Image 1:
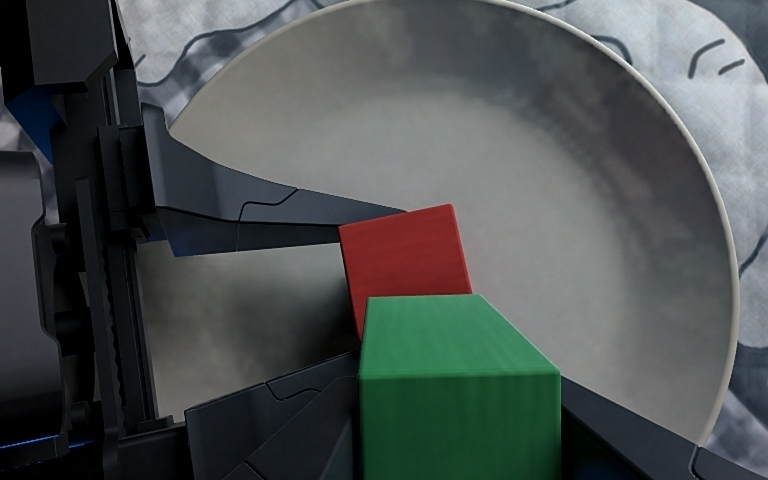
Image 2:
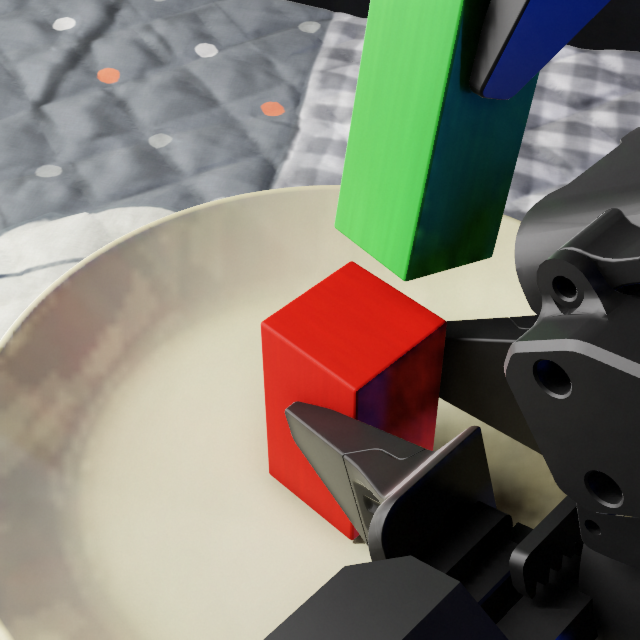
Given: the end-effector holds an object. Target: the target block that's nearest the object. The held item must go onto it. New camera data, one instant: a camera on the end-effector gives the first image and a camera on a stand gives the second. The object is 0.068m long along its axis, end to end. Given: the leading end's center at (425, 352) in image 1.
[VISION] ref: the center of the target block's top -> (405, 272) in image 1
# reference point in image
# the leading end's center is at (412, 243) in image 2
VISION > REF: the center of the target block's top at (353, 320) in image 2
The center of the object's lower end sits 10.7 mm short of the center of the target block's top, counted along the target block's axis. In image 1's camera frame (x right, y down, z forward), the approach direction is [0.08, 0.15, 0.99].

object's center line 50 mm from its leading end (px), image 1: (447, 426)
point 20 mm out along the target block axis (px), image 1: (401, 263)
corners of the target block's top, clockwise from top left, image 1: (335, 225), (452, 201), (479, 320), (357, 345)
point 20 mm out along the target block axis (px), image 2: (356, 257)
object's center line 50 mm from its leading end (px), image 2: (454, 42)
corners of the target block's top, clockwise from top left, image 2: (257, 320), (351, 257), (449, 320), (356, 392)
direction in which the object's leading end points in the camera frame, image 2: [-0.13, 0.83, 0.54]
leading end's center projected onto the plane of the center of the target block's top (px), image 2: (409, 275)
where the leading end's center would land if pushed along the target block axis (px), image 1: (426, 351)

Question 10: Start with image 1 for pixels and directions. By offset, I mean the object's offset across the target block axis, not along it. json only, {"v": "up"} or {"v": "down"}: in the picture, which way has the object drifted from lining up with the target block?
{"v": "down"}

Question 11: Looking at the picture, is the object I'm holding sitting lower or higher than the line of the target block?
lower

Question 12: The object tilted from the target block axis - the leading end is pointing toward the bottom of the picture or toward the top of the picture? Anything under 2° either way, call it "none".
up

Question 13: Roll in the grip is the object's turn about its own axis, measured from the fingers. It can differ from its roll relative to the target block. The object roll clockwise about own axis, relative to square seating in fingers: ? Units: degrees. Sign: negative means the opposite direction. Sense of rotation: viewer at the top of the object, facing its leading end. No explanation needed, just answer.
0.5

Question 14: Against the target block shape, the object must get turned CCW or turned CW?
CCW

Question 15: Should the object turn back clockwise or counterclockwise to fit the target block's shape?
counterclockwise

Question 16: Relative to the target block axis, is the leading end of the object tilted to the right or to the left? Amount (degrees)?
left, 5.1°

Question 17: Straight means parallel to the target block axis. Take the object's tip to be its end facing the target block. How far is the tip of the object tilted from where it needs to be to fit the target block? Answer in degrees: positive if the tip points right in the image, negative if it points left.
-5.1°

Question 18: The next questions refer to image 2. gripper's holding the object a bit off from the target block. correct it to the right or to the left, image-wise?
to the left

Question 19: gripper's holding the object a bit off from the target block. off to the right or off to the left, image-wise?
to the right

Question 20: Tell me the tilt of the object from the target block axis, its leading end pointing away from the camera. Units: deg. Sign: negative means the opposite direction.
-11.8

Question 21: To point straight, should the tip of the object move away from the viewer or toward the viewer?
away

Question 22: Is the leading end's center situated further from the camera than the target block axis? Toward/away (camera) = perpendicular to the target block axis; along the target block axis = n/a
yes

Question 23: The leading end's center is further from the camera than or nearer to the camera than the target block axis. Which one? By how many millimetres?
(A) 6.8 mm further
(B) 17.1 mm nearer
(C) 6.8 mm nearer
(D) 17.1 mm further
D
